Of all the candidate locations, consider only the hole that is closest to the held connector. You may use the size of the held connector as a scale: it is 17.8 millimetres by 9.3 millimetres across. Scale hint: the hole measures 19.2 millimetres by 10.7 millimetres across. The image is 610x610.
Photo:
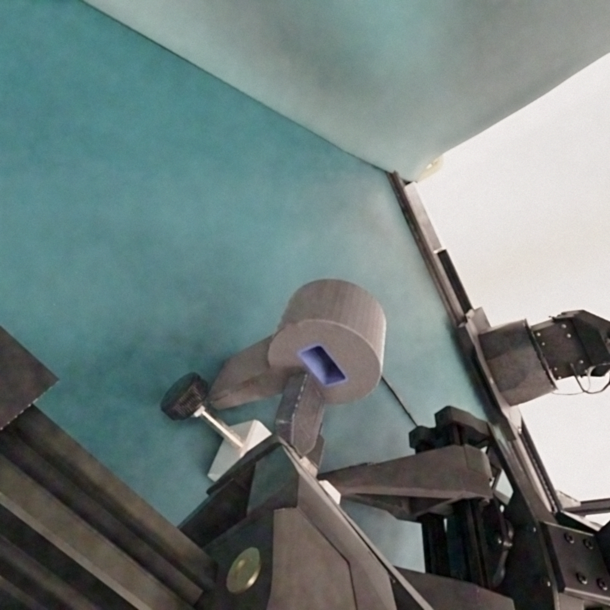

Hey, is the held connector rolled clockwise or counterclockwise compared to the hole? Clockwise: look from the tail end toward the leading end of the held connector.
Clockwise

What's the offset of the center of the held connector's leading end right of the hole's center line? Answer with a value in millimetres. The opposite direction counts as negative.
-3.3

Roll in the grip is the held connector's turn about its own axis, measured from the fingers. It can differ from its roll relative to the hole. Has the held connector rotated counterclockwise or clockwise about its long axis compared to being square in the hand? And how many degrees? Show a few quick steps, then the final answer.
Across its leading end, its midline runs from x=298, y=388 to x=318, y=384
Square in the fingers, that would run from x=300, y=390 to x=317, y=382
So it's rolled about 16° clockwise
So: Clockwise, 16°

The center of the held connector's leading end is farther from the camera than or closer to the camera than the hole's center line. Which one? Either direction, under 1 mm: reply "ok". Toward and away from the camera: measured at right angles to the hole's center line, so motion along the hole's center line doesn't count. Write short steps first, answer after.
Leading end at x=308, y=386, hole at x=322, y=366
Gap along the axis ≈ 2.2 mm
Pushed straight in, it lands at x=309, y=382
Its miss has a component of 19.3 px farther from the camera
Scale that way ≈ 1.75 px/mm
Offset = 19.3 / 1.75 = 11.0 mm
So: Farther
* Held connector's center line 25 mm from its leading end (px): x=292, y=439
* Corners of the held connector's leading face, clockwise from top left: x=288, y=372, x=309, y=369, x=327, y=399, x=307, y=402
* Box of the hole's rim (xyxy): [297, 344, 347, 386]
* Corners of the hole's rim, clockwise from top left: x=297, y=353, x=320, y=344, x=347, y=378, x=324, y=386
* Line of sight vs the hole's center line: 46°
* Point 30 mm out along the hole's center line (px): x=306, y=430
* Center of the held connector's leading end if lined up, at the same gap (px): x=321, y=370
